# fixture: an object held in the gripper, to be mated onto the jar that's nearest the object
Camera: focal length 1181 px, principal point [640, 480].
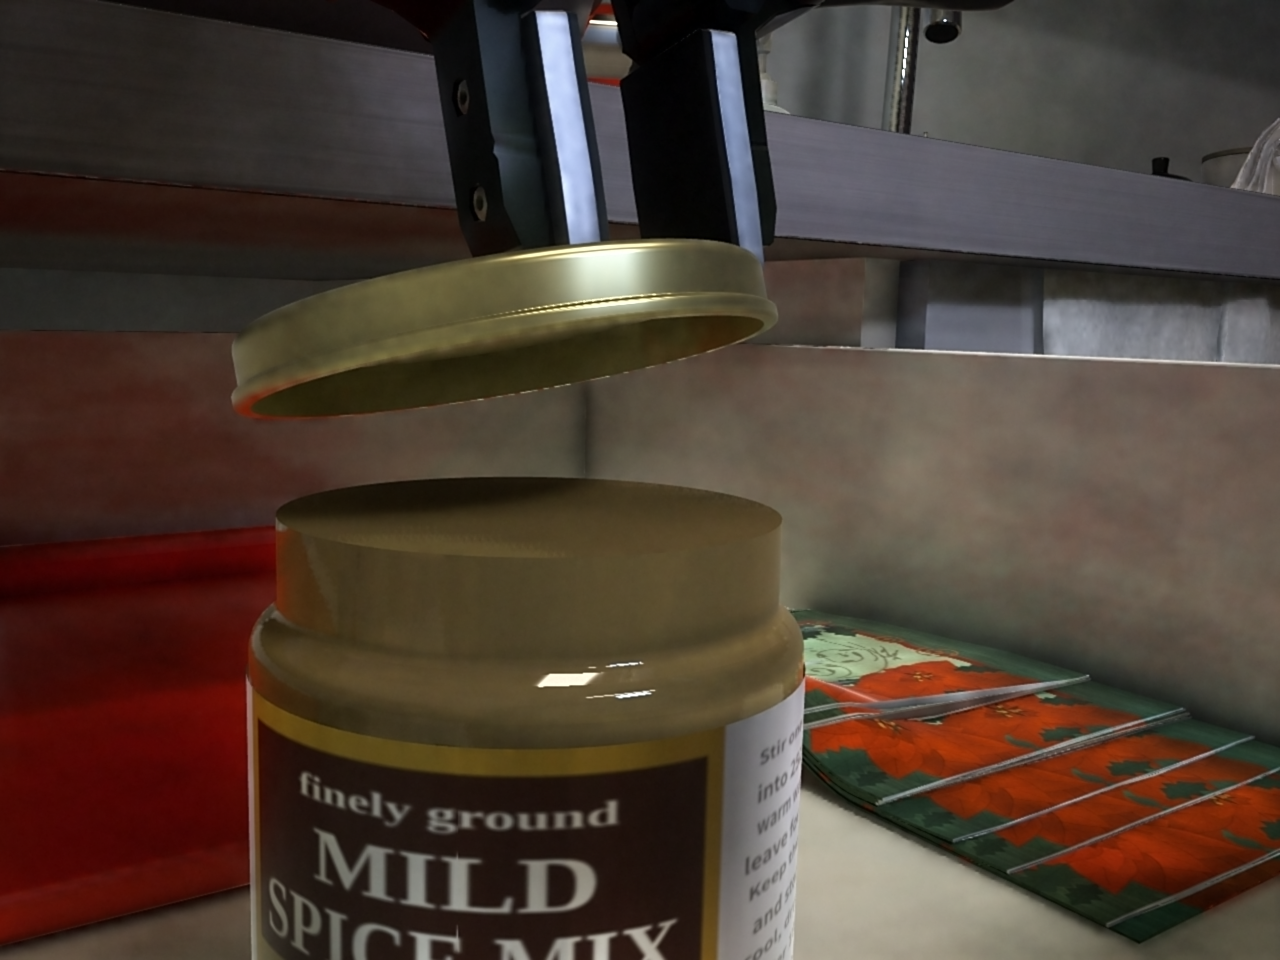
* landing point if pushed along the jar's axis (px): [511, 502]
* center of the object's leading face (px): [513, 371]

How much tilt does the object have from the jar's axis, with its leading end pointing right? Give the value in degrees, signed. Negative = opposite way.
11

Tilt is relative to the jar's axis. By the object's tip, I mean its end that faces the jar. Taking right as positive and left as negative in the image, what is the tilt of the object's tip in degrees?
11°
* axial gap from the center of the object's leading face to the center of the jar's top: 18.0 mm
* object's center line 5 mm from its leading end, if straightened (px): [513, 334]
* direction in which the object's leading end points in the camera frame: [0.17, 0.98, 0.00]

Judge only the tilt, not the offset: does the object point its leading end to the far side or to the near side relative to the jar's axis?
near side

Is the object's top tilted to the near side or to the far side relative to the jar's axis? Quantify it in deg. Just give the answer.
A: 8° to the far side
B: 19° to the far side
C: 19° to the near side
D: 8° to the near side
A
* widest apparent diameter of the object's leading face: 552 px
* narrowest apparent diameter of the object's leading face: 60 px

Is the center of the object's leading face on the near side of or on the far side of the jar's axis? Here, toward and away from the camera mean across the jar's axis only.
far side

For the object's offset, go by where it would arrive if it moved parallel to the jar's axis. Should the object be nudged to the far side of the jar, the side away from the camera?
No
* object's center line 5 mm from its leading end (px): [506, 335]
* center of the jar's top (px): [533, 508]
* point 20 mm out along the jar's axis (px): [535, 358]
